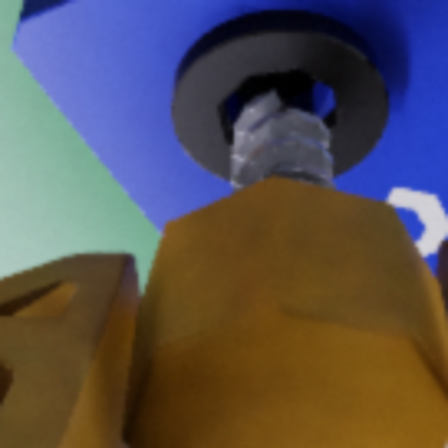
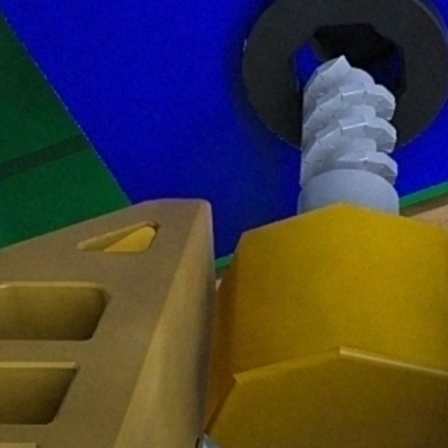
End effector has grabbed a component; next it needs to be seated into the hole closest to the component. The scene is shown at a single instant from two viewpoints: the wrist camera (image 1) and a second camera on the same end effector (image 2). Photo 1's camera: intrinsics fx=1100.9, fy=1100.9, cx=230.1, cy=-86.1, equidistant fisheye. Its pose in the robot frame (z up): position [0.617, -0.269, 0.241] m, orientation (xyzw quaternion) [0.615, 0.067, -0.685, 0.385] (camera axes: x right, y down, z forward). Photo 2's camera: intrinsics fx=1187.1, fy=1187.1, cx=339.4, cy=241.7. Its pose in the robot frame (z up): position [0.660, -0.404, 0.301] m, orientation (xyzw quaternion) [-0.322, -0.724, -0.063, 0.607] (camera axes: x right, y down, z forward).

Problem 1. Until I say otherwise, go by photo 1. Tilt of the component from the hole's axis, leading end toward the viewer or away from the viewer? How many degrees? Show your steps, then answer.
Leading end at (280, 127)
30 mm back along its center line: (288, 308)
If it were straight, that would be at (292, 354)
The difference has a component of 41.2 px toward the viewer
At about 6.71 px/mm, that's 41.2 / 6.71 = 6.1 mm
Its tail end leans asin(6.1 / 30) = 12° that way, so its leading end points away from the viewer
Answer: away, 12°
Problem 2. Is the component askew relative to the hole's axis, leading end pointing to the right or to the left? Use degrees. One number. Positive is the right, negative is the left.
0
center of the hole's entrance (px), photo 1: (280, 116)
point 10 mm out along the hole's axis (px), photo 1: (284, 181)
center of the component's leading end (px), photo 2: (348, 85)
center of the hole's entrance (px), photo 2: (347, 74)
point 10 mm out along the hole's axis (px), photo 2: (347, 122)
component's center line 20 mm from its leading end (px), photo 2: (348, 221)
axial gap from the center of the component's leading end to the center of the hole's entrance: 2.0 mm
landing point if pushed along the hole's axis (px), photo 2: (348, 76)
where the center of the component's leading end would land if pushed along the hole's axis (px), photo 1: (279, 114)
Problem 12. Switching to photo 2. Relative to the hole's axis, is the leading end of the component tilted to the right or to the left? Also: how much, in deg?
0°
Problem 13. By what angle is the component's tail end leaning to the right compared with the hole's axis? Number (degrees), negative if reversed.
0
